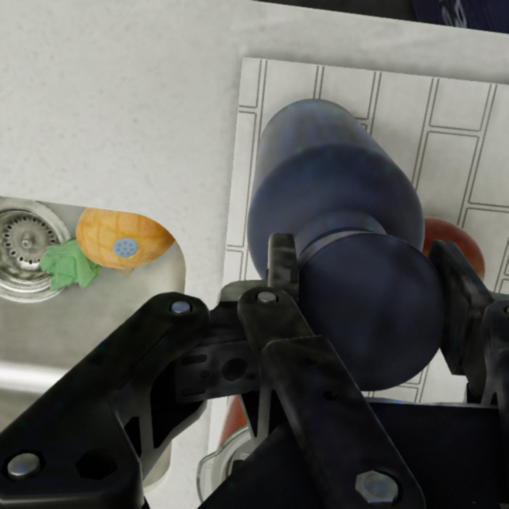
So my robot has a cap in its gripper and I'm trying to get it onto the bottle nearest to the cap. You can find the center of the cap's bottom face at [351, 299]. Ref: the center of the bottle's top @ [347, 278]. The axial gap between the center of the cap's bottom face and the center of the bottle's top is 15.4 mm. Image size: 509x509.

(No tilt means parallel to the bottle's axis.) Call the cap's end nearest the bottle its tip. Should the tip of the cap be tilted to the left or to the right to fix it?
The tip should be tilted to the right.

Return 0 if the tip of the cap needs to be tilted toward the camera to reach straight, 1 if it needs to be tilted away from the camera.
0
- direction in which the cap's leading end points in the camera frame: [0.01, -0.06, 1.00]
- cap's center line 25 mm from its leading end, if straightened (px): [363, 339]
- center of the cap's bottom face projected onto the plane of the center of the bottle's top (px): [346, 279]
